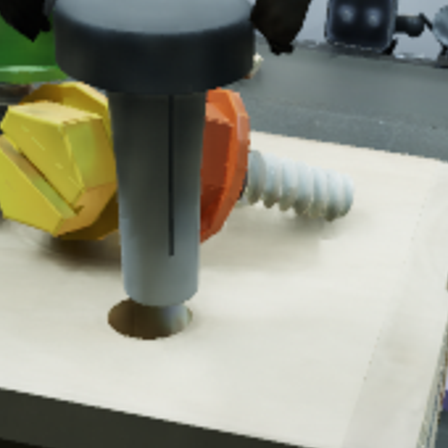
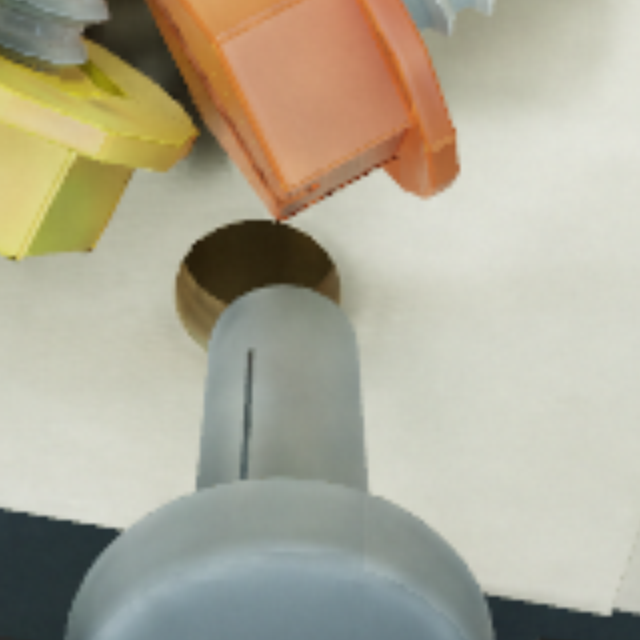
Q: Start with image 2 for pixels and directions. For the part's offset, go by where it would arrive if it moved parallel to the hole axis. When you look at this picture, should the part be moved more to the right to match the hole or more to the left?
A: left

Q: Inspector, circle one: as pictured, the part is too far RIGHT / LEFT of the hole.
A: Right

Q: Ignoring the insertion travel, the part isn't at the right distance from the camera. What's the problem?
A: It's too far from the camera.
